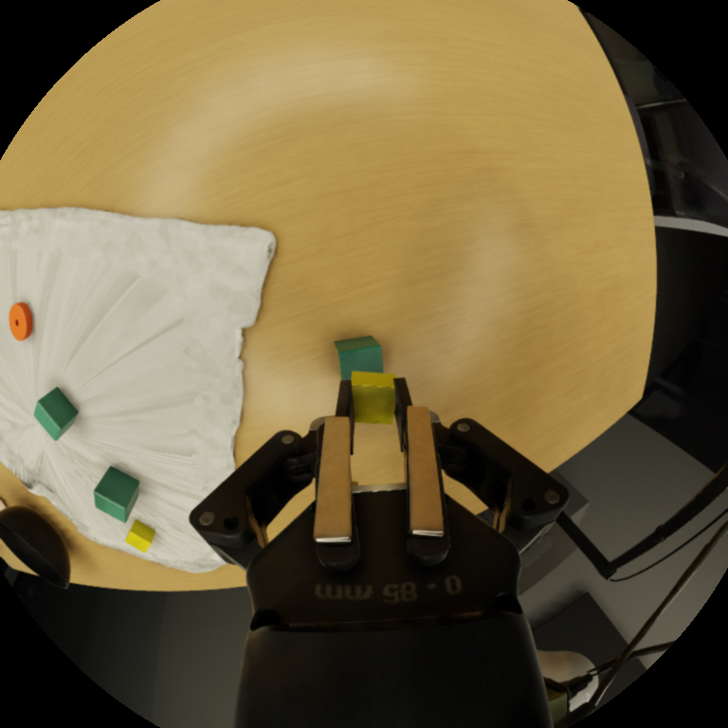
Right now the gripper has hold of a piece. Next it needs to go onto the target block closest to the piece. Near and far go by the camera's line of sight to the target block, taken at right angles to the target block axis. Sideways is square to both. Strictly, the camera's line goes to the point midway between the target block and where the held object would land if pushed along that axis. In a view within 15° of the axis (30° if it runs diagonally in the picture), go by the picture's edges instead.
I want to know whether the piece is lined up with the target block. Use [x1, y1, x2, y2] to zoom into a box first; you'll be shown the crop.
[310, 330, 420, 440]
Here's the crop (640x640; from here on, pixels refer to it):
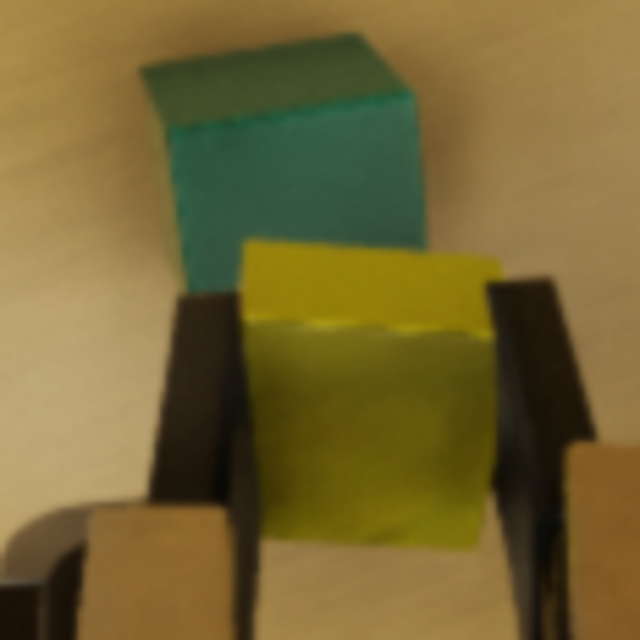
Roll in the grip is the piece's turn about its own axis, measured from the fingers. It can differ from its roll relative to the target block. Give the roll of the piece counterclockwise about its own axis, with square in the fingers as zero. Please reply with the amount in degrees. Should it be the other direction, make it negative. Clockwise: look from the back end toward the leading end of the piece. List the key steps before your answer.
Across its leading end, its midline runs from [234, 347] to [482, 364]
Square in the fingers, that would run from [234, 365] to [483, 346]
So it's rolled about 10° clockwise
So: -10
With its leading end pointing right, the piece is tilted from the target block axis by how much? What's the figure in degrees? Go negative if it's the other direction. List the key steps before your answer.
Leading end at [359, 356]
10 mm back along its center line: [364, 412]
If it were straight, that would be at [383, 400]
The difference has a component of 22.6 px left
At about 10.29 px/mm, that's 22.6 / 10.29 = 2.2 mm
Its back end leans asin(2.2 / 10) = 13° that way, so its leading end points right
So: +13
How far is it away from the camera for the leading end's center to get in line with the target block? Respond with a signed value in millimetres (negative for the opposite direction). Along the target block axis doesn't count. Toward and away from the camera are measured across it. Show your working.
Leading end at [359, 356], target block at [304, 221]
Gap along the axis ≈ 26.8 mm
Pushed straight on, it lands at [305, 257]
Its miss has a component of 31.3 px farther from the camera
Scale that way ≈ 7.8 px/mm
Offset = 31.3 / 7.8 = 4.0 mm
So: -4.0
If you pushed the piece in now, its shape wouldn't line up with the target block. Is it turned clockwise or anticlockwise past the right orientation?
It's turned clockwise past it.
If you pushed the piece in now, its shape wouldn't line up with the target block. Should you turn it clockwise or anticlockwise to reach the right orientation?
Turn it anticlockwise.
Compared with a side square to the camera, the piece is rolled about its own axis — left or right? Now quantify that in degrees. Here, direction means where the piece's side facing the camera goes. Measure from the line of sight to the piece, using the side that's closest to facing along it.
right, 11°
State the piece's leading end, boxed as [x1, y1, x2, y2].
[225, 236, 501, 464]
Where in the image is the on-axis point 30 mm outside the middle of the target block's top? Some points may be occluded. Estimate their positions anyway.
[366, 329]
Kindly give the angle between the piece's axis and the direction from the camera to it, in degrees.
33°
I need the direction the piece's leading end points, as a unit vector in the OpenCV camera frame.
[-0.03, -0.47, 0.88]
